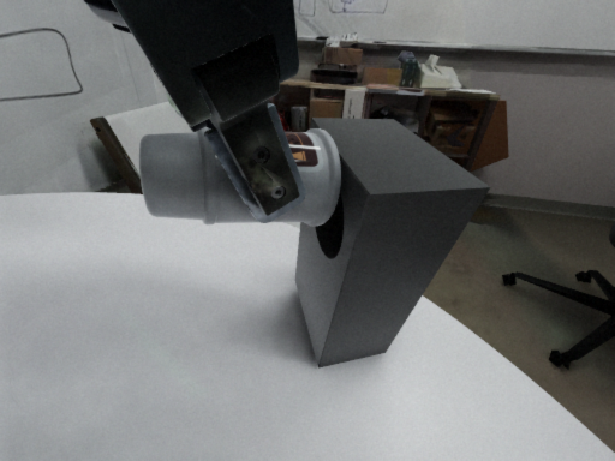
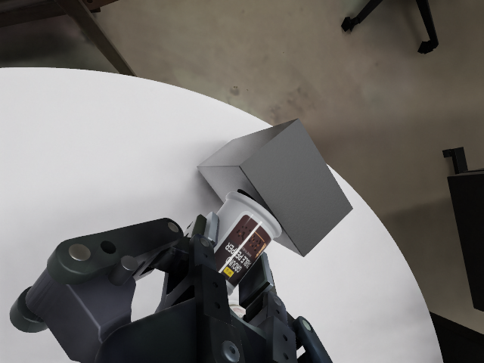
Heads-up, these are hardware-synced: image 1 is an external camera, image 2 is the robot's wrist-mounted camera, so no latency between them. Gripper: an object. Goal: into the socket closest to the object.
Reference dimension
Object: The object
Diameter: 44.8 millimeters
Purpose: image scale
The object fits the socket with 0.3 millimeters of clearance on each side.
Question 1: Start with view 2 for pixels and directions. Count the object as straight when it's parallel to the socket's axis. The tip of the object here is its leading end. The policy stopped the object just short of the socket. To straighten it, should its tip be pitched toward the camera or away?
Its tip should be pitched toward the camera.

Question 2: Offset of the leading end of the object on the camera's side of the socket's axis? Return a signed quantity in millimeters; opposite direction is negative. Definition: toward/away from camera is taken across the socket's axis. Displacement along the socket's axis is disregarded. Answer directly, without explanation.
17

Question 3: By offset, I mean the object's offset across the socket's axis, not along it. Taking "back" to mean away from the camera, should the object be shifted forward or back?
back

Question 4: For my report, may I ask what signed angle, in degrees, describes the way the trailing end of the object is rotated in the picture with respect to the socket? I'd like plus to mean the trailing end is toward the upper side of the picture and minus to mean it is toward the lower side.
-11°
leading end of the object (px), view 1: [316, 179]
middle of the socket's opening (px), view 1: [326, 213]
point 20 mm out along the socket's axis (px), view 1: [286, 216]
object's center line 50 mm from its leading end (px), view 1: [204, 179]
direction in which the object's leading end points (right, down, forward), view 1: [0.90, -0.09, 0.43]
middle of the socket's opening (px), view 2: [257, 212]
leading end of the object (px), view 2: [254, 212]
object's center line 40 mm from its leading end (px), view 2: [217, 261]
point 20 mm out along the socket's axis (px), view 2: [236, 230]
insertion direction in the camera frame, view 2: [0.75, -0.61, 0.24]
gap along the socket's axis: 5 mm
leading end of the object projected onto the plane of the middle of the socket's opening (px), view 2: [260, 207]
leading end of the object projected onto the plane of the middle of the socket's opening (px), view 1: [325, 178]

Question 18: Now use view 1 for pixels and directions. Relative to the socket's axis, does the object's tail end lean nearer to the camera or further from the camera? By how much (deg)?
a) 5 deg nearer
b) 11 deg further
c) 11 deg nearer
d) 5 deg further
c

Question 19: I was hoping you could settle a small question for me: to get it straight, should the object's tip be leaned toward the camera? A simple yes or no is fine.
Yes
